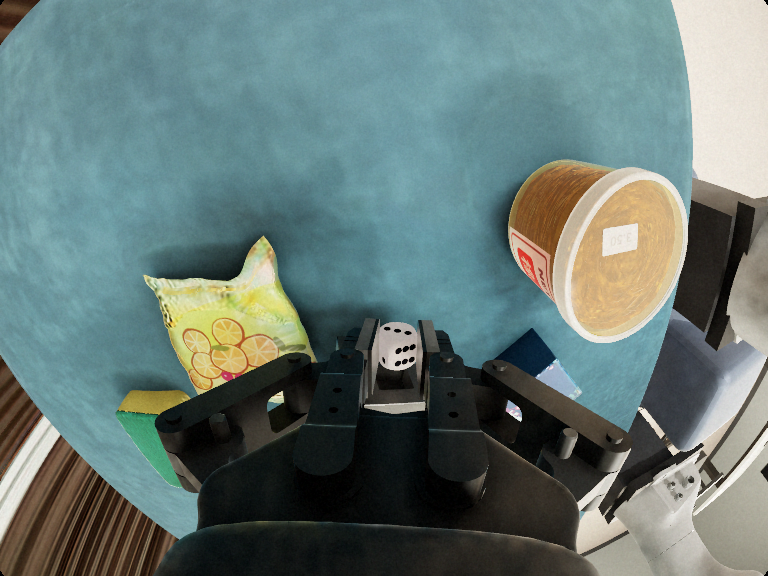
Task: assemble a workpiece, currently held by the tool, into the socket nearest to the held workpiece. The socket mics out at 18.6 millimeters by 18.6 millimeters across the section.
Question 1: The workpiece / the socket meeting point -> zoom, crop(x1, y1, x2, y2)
crop(350, 320, 450, 420)
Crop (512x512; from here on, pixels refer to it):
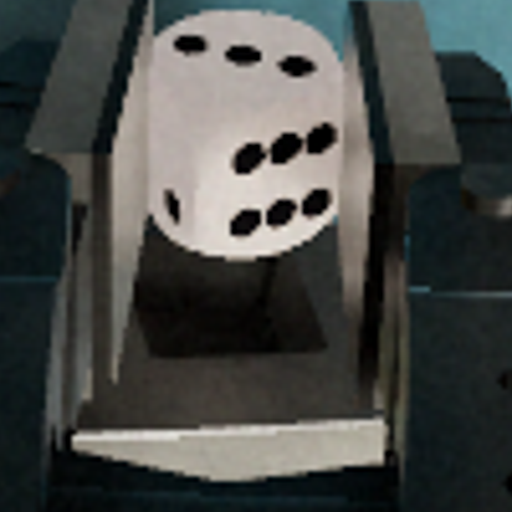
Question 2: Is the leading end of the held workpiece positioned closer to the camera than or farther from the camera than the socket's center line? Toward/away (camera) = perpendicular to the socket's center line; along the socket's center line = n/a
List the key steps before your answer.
Leading end at (236, 205), socket at (220, 293)
Gap along the axis ≈ 9.8 mm
Pushed straight in, it lands at (220, 278)
Its miss has a component of 14.1 px farther from the camera
Scale that way ≈ 6.21 px/mm
Offset = 14.1 / 6.21 = 2.3 mm
Final answer: farther
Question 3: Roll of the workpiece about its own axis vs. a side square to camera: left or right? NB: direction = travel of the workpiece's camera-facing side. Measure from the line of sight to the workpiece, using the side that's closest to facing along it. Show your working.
Across its leading end, its midline runs from (156, 227) to (314, 183)
Square to the camera, that would run from (148, 201) to (325, 208)
So it's rolled about 28° right
Final answer: right
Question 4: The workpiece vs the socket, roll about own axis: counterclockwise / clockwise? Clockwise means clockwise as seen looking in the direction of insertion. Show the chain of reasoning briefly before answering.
Across its leading end, its midline runs from (156, 227) to (314, 183)
Matched to the socket, that would run from (150, 215) to (321, 194)
So it's rolled about 13° counterclockwise
Final answer: counterclockwise
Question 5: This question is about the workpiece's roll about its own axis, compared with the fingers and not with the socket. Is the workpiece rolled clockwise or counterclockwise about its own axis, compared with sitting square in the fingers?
counterclockwise
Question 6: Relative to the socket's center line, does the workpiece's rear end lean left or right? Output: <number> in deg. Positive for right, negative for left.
-8
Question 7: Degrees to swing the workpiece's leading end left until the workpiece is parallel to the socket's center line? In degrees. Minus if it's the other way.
8
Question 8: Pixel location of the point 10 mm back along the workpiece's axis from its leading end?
(240, 123)
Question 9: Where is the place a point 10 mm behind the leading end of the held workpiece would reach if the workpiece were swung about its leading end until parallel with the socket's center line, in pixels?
(254, 124)
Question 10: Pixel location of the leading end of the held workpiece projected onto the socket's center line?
(236, 219)
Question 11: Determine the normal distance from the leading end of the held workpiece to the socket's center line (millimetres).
2.3
